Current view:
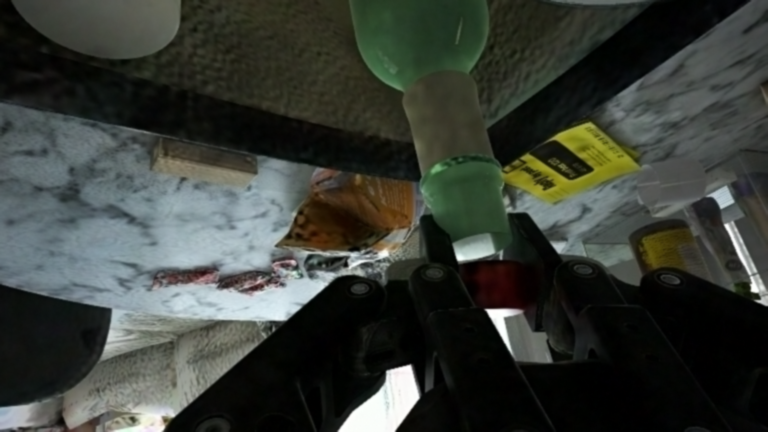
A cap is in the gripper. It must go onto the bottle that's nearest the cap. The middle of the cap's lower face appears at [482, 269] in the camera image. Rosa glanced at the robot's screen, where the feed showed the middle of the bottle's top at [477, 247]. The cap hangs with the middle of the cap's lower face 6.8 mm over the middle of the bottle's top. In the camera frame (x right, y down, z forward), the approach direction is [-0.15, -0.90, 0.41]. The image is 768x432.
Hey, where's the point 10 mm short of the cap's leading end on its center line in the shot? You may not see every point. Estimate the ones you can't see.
[485, 302]
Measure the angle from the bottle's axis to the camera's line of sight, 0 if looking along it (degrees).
71.0°
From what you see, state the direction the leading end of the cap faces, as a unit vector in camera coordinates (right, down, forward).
[-0.05, -0.95, 0.32]
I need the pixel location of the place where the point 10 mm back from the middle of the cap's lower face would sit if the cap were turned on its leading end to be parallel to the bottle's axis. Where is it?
[490, 301]
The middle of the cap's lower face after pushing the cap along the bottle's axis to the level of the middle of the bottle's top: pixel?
[476, 247]
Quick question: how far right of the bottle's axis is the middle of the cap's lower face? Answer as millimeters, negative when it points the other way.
-0.1
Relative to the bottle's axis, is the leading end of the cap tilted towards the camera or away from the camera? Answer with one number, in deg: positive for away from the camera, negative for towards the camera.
-4.4
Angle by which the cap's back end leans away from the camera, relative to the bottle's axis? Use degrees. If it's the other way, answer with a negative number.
4.4
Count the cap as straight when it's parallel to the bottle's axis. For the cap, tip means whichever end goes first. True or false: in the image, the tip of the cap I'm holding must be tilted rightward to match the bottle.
False
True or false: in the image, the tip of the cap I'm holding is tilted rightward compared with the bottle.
True
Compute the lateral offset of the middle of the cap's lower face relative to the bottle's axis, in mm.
0.4 mm
